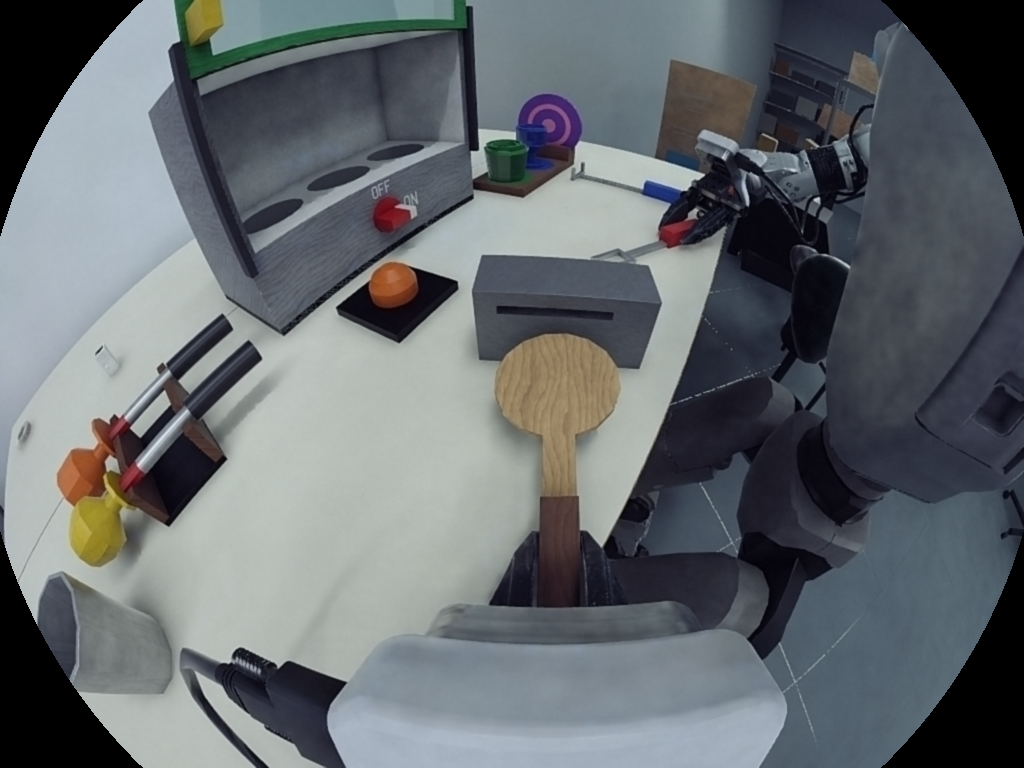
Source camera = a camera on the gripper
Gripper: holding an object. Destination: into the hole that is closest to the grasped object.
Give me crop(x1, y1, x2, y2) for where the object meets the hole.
crop(300, 190, 770, 660)
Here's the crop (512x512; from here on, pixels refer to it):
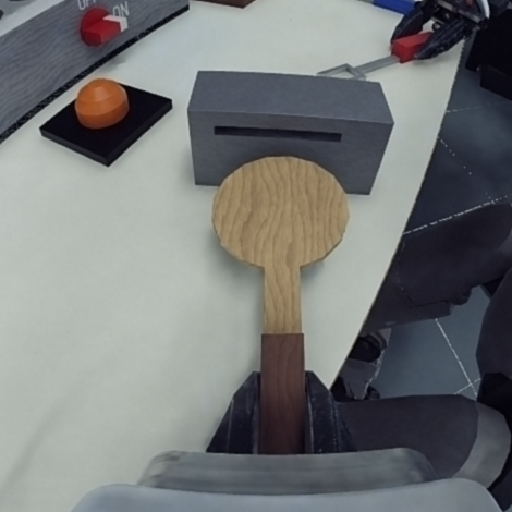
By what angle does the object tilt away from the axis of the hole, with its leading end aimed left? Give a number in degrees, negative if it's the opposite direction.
2
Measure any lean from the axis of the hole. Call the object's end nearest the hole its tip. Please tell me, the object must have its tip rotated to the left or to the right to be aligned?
To the right.
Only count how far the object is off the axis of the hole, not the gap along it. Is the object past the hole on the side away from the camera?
Yes
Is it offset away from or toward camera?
Away
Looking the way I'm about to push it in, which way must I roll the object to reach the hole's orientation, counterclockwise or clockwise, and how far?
Clockwise, 6°.
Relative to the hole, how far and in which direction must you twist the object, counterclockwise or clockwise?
Twist it 6° clockwise.
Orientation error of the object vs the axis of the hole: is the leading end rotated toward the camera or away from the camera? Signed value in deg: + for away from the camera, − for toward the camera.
-4
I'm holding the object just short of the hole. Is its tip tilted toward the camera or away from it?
Toward the camera.
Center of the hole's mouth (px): (278, 133)
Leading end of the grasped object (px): (278, 158)
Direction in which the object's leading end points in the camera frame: [0.05, -0.82, 0.58]
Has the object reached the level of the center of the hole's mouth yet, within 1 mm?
No
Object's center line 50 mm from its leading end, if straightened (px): (278, 232)
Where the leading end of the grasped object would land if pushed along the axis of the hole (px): (278, 149)
